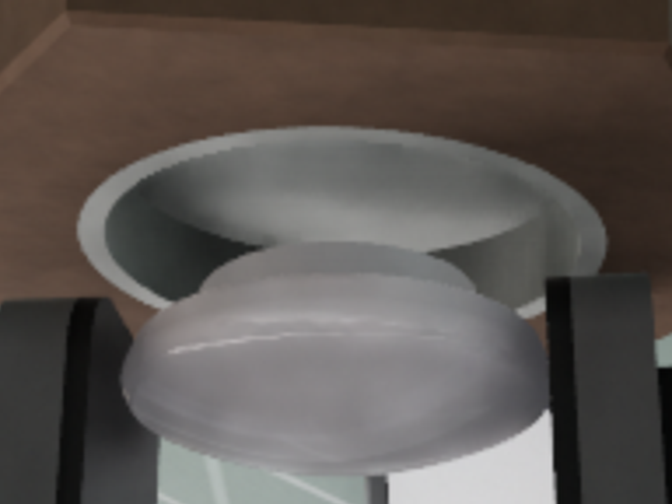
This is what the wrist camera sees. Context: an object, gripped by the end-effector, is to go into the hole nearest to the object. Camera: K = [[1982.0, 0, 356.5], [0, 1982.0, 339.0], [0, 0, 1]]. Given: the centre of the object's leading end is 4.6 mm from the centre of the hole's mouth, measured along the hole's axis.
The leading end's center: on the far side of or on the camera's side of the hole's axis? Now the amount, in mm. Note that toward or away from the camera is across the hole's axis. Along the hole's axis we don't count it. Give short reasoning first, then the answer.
Leading end at [338, 298], hole at [342, 249]
Gap along the axis ≈ 4.6 mm
Pushed straight in, it lands at [340, 237]
Its miss has a component of 11.5 px towards the camera
Scale that way ≈ 5.76 px/mm
Offset = 11.5 / 5.76 = 2.0 mm
Answer: camera's side, 2.0 mm
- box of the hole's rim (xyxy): [104, 140, 579, 336]
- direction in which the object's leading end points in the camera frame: [0.00, -0.93, 0.37]
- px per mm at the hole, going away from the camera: 5.7
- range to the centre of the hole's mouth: 14.2 cm
